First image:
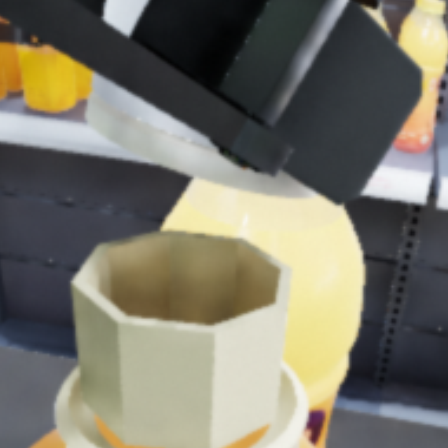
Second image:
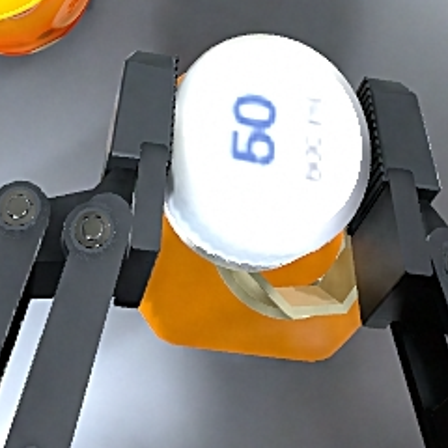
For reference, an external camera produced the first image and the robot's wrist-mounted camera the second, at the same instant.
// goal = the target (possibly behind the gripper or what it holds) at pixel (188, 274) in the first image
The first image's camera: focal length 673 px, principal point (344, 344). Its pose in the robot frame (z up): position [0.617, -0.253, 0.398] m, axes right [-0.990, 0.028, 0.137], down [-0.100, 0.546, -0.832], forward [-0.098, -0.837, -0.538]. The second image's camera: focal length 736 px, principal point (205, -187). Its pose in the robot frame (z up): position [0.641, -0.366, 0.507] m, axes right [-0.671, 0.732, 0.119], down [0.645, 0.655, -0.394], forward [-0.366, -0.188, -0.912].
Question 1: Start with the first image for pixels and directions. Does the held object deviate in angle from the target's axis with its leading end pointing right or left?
left

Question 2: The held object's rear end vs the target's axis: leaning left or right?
right

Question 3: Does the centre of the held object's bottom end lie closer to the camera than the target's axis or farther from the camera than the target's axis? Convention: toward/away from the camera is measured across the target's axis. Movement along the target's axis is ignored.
farther

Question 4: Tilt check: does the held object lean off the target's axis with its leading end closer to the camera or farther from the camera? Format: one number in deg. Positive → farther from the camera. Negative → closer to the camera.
-6

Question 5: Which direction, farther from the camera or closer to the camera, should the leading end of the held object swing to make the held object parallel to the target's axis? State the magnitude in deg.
farther, 6 degrees
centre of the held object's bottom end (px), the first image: (209, 153)
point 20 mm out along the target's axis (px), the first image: (191, 107)
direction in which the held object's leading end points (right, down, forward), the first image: [-0.33, 0.85, 0.40]
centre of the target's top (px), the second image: (311, 233)
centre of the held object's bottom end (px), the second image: (245, 162)
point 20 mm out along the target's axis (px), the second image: (344, 250)
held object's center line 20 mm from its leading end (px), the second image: (272, 133)
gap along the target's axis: 9.4 mm
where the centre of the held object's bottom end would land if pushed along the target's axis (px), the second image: (237, 160)
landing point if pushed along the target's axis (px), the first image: (207, 217)

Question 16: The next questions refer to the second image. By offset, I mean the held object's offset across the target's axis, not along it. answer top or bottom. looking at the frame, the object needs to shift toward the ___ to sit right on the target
bottom

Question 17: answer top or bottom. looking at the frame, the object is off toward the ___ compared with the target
top
